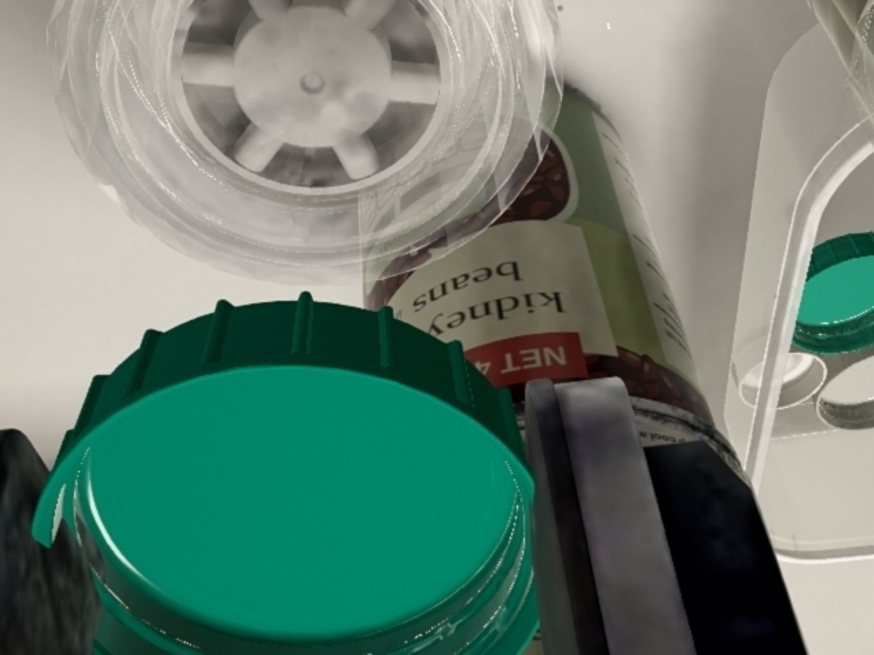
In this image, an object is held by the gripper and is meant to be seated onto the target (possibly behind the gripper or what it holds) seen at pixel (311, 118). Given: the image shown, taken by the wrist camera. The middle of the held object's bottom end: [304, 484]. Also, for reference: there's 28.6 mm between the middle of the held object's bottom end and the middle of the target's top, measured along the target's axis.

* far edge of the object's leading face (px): [300, 638]
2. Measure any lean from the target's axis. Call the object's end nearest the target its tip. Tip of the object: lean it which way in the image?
Left
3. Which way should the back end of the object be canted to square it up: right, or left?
It should be canted right.
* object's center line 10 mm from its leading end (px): [299, 568]
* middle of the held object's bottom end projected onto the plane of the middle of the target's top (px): [308, 259]
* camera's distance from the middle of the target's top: 9.5 cm
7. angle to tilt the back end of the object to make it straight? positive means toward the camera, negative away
-14°
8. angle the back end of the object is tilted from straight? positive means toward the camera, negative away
+14°
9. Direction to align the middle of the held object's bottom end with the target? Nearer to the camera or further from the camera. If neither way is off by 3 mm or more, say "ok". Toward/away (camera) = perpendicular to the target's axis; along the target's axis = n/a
nearer
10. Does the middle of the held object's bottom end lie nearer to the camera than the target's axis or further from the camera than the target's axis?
further
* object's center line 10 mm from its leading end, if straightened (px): [302, 587]
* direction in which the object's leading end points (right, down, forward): [-0.04, -0.58, 0.81]
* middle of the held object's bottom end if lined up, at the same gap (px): [307, 347]
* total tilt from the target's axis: 14 degrees
